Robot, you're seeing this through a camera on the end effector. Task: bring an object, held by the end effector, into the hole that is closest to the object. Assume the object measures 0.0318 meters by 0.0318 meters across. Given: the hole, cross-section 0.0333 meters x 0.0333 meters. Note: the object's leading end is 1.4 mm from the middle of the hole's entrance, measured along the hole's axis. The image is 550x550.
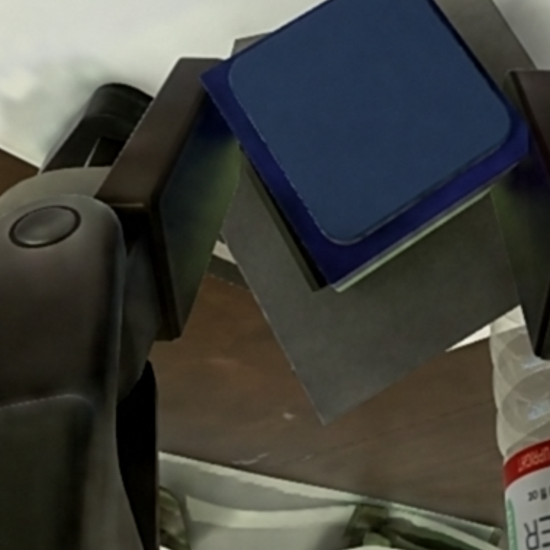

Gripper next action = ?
Swing the object's tail end 4° toward the bottom of the picture, pivoting on its leading end. Turn it 3° clockwise, as seen from its tail end. Shift the object 3.2 mm left and 0.6 mm toward the top of the picture. Then push it straight in.

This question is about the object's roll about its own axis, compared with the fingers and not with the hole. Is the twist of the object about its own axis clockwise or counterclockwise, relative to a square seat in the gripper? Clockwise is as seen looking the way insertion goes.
counterclockwise

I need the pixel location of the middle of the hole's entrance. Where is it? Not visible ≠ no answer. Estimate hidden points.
(347, 169)

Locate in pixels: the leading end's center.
(364, 171)

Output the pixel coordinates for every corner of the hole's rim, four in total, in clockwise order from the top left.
(226, 137), (378, 53), (469, 201), (313, 293)

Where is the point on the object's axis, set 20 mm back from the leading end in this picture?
(366, 144)

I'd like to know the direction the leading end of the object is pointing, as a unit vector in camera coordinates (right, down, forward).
[-0.01, 0.25, 0.97]

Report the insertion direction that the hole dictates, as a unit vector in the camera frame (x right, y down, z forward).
[-0.01, 0.19, 0.98]

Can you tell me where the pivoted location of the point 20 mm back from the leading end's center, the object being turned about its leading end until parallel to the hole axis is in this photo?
(366, 152)

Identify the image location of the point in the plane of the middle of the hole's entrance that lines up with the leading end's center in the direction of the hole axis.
(364, 172)
